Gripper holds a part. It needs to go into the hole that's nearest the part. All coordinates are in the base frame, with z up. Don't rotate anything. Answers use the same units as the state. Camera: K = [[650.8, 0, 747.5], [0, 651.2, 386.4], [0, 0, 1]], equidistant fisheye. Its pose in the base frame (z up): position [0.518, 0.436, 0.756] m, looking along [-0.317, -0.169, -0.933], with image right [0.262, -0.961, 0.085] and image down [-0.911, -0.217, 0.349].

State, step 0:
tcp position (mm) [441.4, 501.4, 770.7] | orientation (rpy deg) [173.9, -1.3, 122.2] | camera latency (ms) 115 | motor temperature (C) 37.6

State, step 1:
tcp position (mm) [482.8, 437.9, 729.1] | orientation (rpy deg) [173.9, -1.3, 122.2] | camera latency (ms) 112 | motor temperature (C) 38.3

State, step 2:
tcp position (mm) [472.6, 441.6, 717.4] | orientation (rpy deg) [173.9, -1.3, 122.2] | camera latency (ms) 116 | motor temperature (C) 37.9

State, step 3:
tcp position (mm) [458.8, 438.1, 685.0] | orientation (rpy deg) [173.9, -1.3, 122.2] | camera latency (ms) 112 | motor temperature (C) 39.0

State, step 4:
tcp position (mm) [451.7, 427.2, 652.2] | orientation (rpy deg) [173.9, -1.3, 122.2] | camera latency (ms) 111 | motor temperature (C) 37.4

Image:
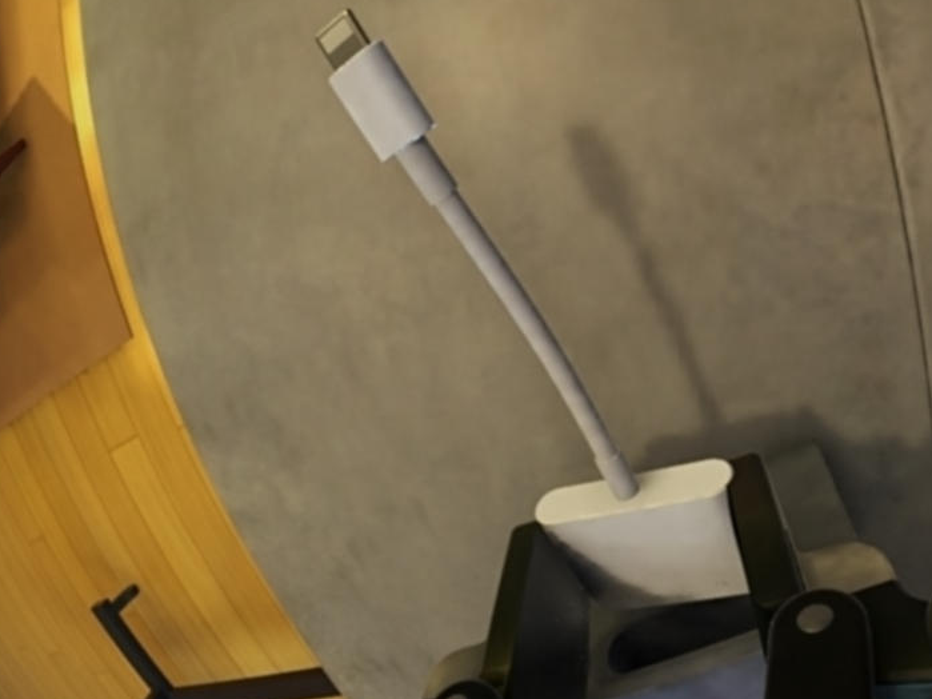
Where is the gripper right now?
[451.7, 427.2, 652.2]

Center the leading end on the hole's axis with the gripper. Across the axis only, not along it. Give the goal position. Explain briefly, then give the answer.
Now at [451.7, 427.2, 652.2]
Move by [1.2, -1.5, 7.1]
x: 451.7 + 1.2 = 452.9
y: 427.2 - 1.5 = 425.7
z: 652.2 + 7.1 = 659.3
Answer: [452.9, 425.7, 659.3]

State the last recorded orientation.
[173.9, -1.3, 122.2]
